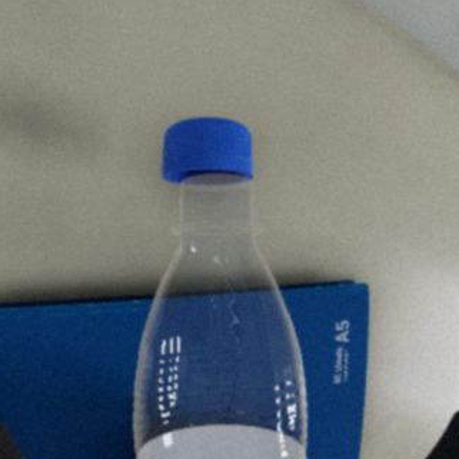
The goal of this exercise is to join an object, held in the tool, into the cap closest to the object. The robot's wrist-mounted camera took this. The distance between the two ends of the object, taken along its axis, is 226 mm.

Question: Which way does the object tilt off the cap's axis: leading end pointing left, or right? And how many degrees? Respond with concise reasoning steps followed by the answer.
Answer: Leading end at (216, 183)
50 mm back along its center line: (218, 326)
If it were straight, that would be at (216, 324)
The difference has a component of 1.8 px right
At about 2.86 px/mm, that's 1.8 / 2.86 = 0.6 mm
Its tail end leans asin(0.6 / 50) = 1° that way, so its leading end points left
Answer: 1° left
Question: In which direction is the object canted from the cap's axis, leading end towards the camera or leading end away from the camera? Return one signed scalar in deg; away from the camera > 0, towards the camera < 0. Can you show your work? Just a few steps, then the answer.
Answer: If it were straight, the object would be seen about 79° from end-on
It's seen about 75° from end-on
Its tail end leans 79 - 75 = 4° towards the camera, so its leading end points away from the camera
Answer: 4
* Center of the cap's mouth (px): (207, 177)
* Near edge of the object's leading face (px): (217, 173)
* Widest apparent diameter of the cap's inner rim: 75 px
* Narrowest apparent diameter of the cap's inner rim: 15 px
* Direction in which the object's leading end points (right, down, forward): [-0.02, -1.00, 0.03]
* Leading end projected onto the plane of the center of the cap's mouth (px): (216, 179)
